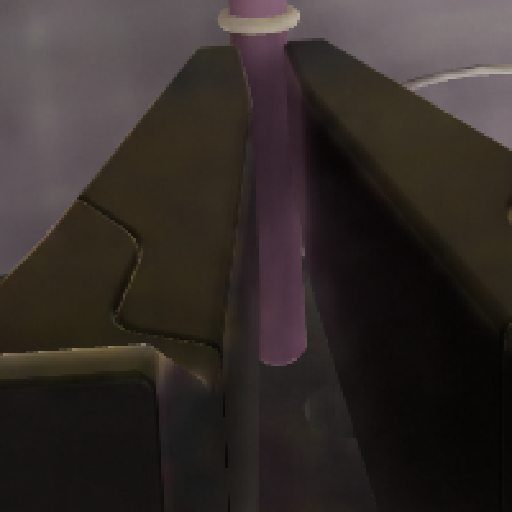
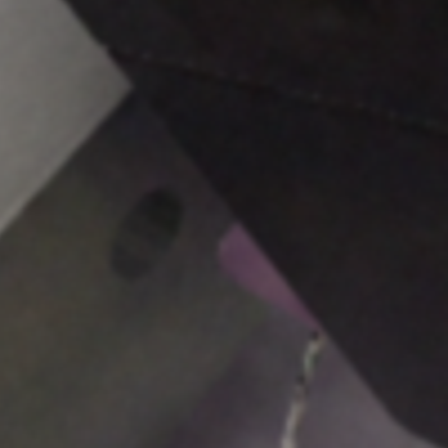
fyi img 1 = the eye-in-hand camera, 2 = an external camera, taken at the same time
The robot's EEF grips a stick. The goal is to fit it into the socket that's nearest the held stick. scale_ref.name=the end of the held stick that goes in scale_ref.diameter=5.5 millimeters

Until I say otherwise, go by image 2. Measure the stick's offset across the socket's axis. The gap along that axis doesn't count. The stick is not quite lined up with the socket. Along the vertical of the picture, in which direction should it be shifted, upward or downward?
Downward
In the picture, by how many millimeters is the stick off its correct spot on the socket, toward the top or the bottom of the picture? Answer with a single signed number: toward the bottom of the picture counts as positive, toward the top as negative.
-3 mm
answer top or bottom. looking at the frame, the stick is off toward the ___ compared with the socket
top
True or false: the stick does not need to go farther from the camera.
True
